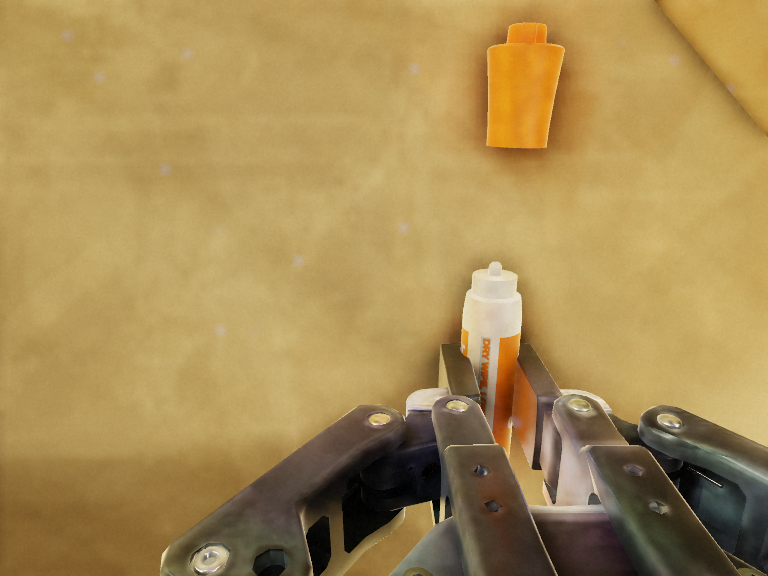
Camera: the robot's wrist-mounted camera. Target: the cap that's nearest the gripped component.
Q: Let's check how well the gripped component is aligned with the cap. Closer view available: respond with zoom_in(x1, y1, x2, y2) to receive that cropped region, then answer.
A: zoom_in(330, 90, 720, 480)
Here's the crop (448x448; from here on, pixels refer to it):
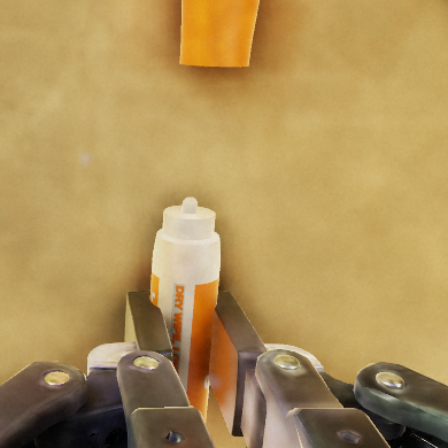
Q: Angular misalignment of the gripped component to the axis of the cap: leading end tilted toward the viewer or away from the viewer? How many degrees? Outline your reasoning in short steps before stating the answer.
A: Leading end at (190, 197)
30 mm back along its center line: (182, 306)
If it were straight, that would be at (180, 306)
The difference has a component of 0.5 px toward the viewer
At about 1.64 px/mm, that's 0.5 / 1.64 = 0.3 mm
Its back end leans asin(0.3 / 30) = 1° that way, so its leading end points away from the viewer
Answer: 1° away
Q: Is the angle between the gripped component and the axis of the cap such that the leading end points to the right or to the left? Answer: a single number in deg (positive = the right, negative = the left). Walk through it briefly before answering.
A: Leading end at (190, 197)
30 mm back along its center line: (182, 306)
If it were straight, that would be at (180, 306)
The difference has a component of 2.2 px to the right
At about 3.87 px/mm, that's 2.2 / 3.87 = 0.6 mm
Its back end leans asin(0.6 / 30) = 1° that way, so its leading end points to the left
Answer: -1
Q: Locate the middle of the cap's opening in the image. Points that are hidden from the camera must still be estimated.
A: (213, 64)
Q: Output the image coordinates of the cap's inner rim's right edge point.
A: (245, 65)
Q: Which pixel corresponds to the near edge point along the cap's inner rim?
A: (213, 66)
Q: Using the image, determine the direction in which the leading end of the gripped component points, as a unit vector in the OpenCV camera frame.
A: [0.01, -0.95, -0.31]
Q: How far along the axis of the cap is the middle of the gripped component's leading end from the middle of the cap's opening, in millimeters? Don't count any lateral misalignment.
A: 32.0 mm
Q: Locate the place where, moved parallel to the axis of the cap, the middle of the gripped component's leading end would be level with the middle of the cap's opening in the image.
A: (203, 63)
